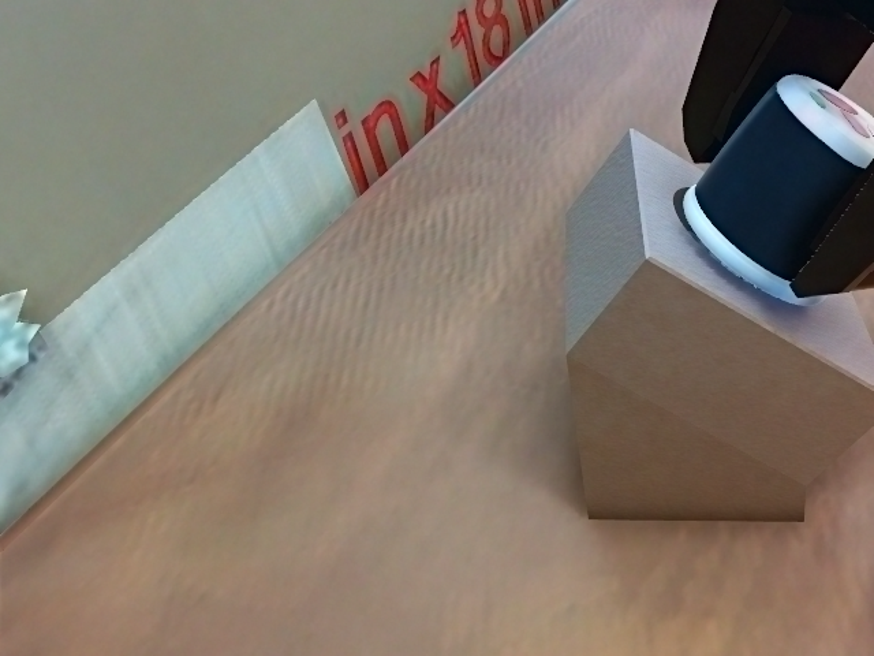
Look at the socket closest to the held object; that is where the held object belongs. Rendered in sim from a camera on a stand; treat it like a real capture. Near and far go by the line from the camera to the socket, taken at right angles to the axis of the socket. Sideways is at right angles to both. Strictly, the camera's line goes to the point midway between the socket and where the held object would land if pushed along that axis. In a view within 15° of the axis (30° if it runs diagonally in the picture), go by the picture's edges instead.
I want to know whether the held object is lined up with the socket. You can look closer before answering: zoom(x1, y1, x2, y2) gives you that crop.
zoom(544, 80, 874, 410)
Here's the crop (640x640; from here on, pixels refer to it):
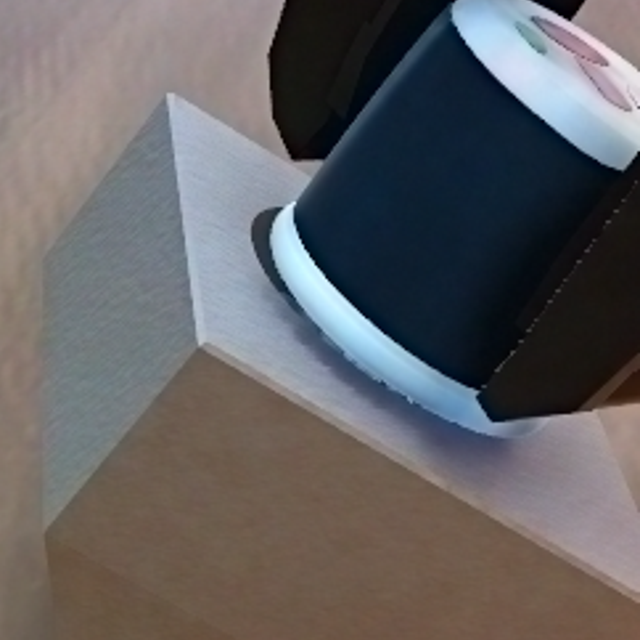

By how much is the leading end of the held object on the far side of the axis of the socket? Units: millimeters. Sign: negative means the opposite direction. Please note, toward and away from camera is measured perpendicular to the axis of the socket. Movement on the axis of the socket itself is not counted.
-8.5

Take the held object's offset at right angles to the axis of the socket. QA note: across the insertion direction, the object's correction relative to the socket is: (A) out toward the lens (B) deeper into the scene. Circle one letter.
B
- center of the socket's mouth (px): [388, 315]
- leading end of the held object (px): [398, 327]
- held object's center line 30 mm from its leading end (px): [616, 85]
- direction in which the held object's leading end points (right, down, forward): [-0.50, 0.69, 0.52]
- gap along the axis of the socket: 2.6 mm
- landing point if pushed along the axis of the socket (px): [381, 346]
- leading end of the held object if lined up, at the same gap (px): [404, 296]
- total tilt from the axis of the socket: 0 deg
